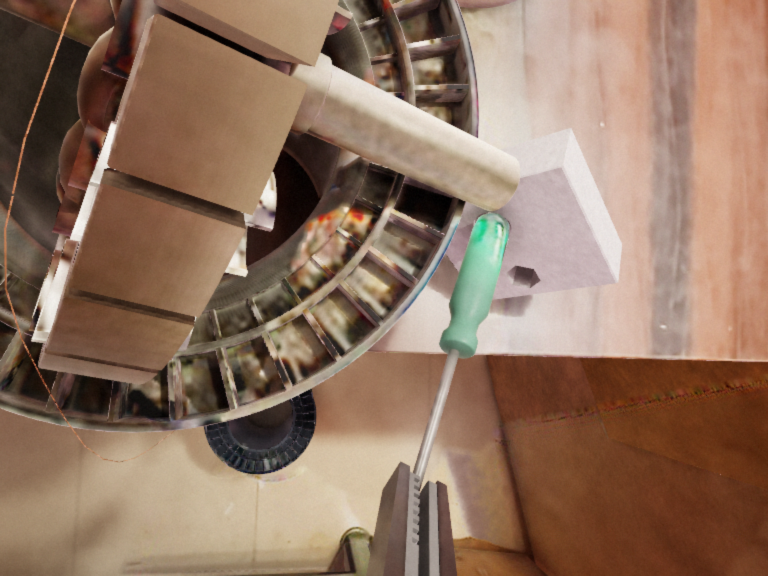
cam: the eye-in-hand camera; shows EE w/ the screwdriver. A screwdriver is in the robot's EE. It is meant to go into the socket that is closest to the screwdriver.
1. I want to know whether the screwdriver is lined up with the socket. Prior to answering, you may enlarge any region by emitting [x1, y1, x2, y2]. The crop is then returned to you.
[430, 160, 620, 350]
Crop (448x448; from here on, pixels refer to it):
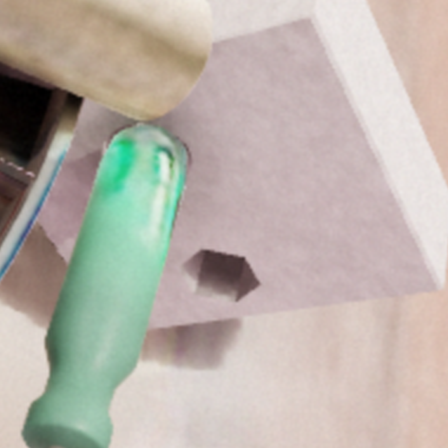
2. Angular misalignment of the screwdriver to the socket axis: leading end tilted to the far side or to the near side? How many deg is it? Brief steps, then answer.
If it were straight, the screwdriver would be seen about 45° from end-on
It's seen about 49° from end-on
Its tail end leans 49 - 45 = 4° to the far side, so its leading end points to the near side
So: 4 degrees to the near side
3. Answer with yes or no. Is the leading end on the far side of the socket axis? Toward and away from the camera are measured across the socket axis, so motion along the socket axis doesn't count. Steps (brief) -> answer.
Leading end at (152, 142), socket at (147, 157)
Gap along the axis ≈ 2.1 mm
Pushed straight in, it lands at (154, 135)
Its miss has a component of 23.5 px to the near side
Scale that way ≈ 3.84 px/mm
Offset = 23.5 / 3.84 = 6.1 mm
So: no
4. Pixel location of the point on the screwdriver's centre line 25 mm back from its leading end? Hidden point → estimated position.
(121, 248)
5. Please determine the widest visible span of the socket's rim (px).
91
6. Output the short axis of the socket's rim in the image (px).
64
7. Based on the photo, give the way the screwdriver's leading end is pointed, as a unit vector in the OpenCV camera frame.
[0.31, -0.80, 0.51]
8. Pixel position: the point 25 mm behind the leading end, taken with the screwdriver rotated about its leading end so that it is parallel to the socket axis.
(122, 241)
